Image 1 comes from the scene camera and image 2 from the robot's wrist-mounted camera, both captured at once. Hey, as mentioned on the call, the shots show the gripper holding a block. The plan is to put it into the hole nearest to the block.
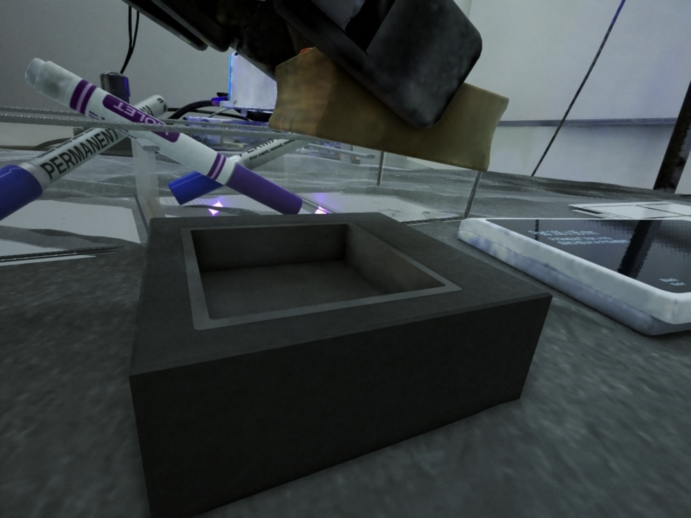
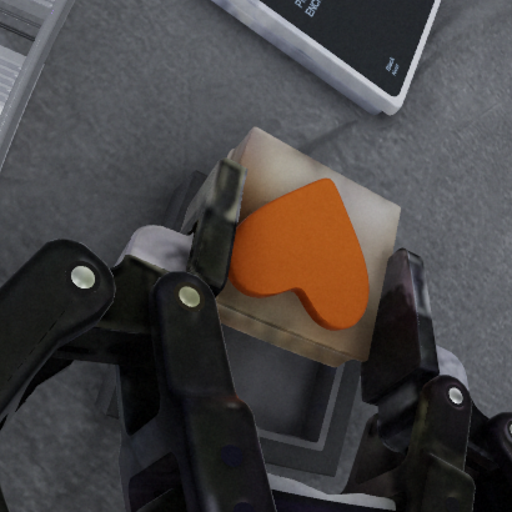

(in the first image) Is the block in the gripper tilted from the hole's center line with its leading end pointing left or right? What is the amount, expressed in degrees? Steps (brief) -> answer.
Leading end at (366, 148)
10 mm back along its center line: (373, 111)
If it were straight, that would be at (369, 111)
The difference has a component of 3.9 px right
At about 3.52 px/mm, that's 3.9 / 3.52 = 1.1 mm
Its tail end leans asin(1.1 / 10) = 6° that way, so its leading end points left
So: Left, 6°
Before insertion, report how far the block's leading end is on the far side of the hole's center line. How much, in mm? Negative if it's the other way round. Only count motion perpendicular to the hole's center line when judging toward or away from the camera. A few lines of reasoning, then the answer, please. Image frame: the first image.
The first image: leading end at (366, 148), hole at (303, 254)
The second image: leading end at (279, 260), hole at (266, 352)
Let g be the gap along the axis, d the offset away from the first image's camera, and s the offset to the right in the first image
s ≈ 14.9 mm
In the first image it looks 32.0 mm out along the axis: 0.94 g + 0.34 d - 0.03 s = 32.0
In the second image it looks 2.3 mm out along the axis: 0.39 g - 0.71 d + 0.59 s = 2.3
Solving: g = 26.0 mm, d = 23.4 mm
So: 23.4
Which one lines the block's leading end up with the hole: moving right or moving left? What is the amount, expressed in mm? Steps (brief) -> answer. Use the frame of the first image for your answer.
Leading end at (366, 148), hole at (303, 254)
Gap along the axis ≈ 26.1 mm
Pushed straight in, it lands at (357, 233)
Its miss has a component of 52.0 px right
Scale that way ≈ 3.49 px/mm
Offset = 52.0 / 3.49 = 14.9 mm
So: Left, 14.9 mm
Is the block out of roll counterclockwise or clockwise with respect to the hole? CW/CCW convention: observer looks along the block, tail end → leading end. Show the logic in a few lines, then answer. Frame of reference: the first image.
Across its leading end, its midline runs from (286, 131) to (431, 161)
Matched to the hole, that would run from (287, 131) to (429, 161)
So it's rolled about 3° clockwise
So: Clockwise
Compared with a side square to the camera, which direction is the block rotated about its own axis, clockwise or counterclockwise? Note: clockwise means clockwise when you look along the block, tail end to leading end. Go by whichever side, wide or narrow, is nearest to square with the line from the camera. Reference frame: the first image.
Counterclockwise
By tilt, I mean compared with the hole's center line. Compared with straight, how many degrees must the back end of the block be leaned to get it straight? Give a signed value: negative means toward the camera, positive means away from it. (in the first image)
-3°
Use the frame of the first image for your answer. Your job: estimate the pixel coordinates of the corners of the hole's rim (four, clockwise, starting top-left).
(190, 230), (347, 223), (447, 285), (209, 320)
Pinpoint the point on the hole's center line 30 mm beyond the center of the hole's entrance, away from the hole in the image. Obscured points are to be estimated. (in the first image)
(308, 130)
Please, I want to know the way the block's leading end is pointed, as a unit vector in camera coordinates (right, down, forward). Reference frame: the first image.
[-0.19, 0.93, 0.30]
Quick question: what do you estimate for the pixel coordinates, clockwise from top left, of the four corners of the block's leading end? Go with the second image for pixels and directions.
(228, 151), (367, 225), (334, 368), (169, 300)
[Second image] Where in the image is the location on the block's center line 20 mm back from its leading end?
(314, 242)
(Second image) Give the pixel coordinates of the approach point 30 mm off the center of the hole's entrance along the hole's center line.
(309, 354)
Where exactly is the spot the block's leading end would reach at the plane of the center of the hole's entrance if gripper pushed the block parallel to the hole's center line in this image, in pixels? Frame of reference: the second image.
(246, 270)
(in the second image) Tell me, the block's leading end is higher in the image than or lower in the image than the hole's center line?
Higher
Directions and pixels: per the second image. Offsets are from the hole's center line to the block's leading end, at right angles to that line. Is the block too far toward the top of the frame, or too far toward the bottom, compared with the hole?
Too far toward the top
